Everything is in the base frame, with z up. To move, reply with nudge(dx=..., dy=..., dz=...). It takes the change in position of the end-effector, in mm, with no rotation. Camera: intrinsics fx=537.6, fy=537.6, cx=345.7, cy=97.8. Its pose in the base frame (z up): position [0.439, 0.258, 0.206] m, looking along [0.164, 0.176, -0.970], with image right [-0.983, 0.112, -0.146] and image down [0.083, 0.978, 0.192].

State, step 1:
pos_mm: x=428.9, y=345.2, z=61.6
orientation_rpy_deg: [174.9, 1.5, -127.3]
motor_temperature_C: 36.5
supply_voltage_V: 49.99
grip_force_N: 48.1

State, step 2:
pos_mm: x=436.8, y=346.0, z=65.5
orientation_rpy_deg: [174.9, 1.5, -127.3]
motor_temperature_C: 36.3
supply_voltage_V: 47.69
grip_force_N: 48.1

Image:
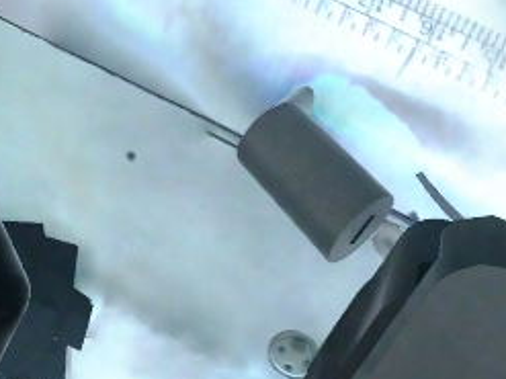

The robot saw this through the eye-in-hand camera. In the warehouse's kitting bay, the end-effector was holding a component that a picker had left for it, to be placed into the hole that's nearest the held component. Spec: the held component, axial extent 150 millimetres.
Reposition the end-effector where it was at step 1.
nudge(dx=-7.9, dy=-0.8, dz=-3.9)
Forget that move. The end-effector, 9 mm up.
nudge(dx=0.0, dy=0.0, dz=9.0)
